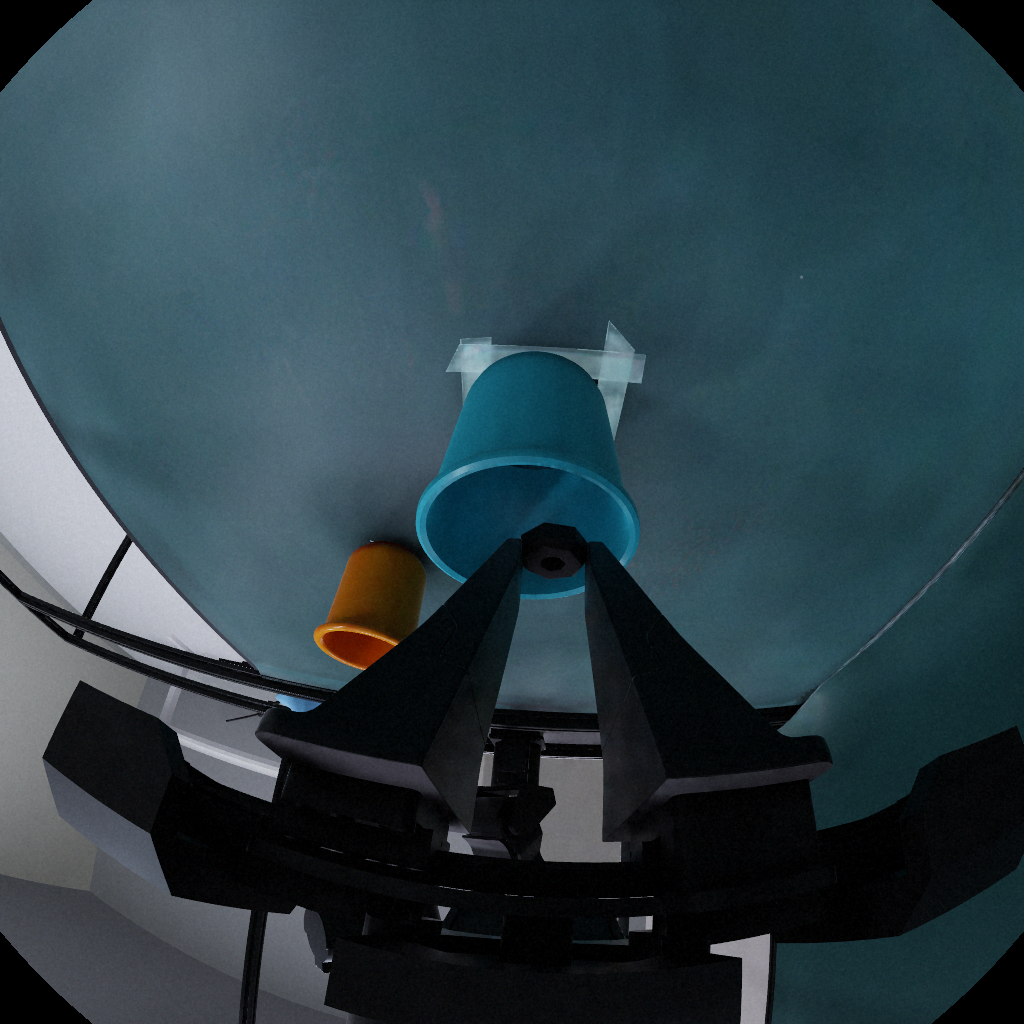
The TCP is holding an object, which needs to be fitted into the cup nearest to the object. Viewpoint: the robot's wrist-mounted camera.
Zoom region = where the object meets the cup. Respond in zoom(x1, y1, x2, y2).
zoom(310, 290, 810, 790)
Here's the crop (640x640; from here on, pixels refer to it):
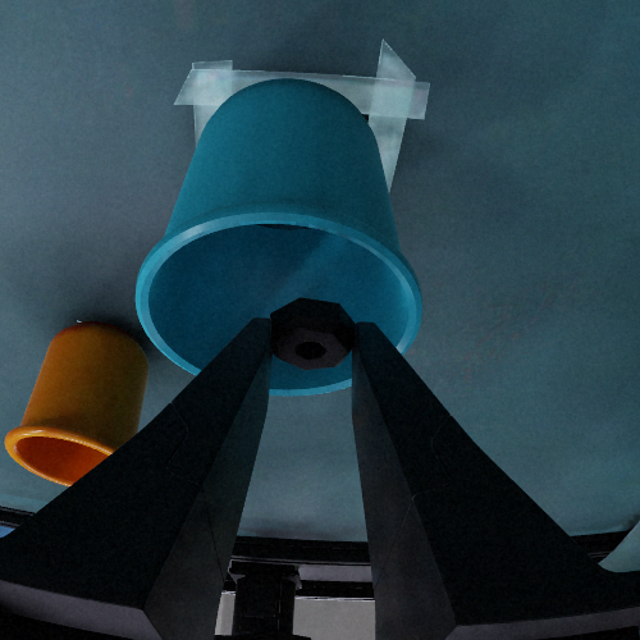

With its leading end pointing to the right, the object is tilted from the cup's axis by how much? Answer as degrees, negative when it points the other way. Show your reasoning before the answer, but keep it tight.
Leading end at (312, 324)
10 mm back along its center line: (309, 363)
If it were straight, that would be at (311, 363)
The difference has a component of 2.0 px to the left
At about 4.97 px/mm, that's 2.0 / 4.97 = 0.4 mm
Its tail end leans asin(0.4 / 10) = 2° that way, so its leading end points to the right
Answer: 2

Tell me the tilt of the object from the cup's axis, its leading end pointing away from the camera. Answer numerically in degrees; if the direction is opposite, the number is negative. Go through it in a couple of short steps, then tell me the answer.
Leading end at (312, 324)
10 mm back along its center line: (309, 363)
If it were straight, that would be at (311, 363)
The difference has a component of 0.2 px further from the camera
At about 2.8 px/mm, that's 0.2 / 2.8 = 0.1 mm
Its tail end leans asin(0.1 / 10) = 1° that way, so its leading end points nearer to the camera
Answer: -1

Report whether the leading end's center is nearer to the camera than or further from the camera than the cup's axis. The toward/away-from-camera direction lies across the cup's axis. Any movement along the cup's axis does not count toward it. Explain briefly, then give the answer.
Leading end at (312, 324), cup at (277, 324)
Gap along the axis ≈ 8.4 mm
Pushed straight in, it lands at (313, 294)
Its miss has a component of 31.6 px nearer to the camera
Scale that way ≈ 2.79 px/mm
Offset = 31.6 / 2.79 = 11.3 mm
Answer: Nearer
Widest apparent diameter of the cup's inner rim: 267 px
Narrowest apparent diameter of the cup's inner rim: 168 px
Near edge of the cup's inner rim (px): (278, 224)
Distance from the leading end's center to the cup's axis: 13.8 mm
